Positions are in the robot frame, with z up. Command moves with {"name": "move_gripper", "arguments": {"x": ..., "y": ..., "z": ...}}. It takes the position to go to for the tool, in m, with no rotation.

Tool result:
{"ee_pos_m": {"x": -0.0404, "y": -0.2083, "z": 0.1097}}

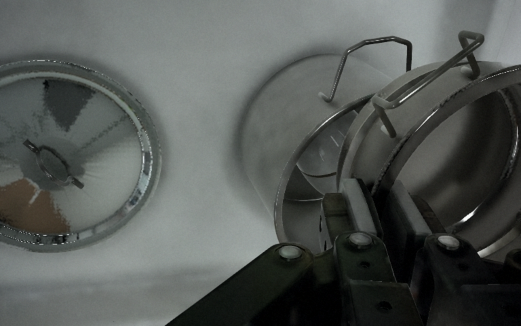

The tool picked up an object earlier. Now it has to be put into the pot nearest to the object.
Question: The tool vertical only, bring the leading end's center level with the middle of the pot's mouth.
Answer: {"name": "move_gripper", "arguments": {"x": -0.0404, "y": -0.2083, "z": 0.1002}}
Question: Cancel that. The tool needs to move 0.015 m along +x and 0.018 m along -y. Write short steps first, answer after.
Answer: Now at {"x": -0.0404, "y": -0.2083, "z": 0.1097}
Move by {"x": 0.0150, "y": -0.0180, "z": 0.0000}
x: -0.0404 + 0.0150 = -0.0254
y: -0.2083 - 0.0180 = -0.2263
z: 0.1097 + 0.0000 = 0.1097
=> {"name": "move_gripper", "arguments": {"x": -0.0254, "y": -0.2263, "z": 0.1097}}
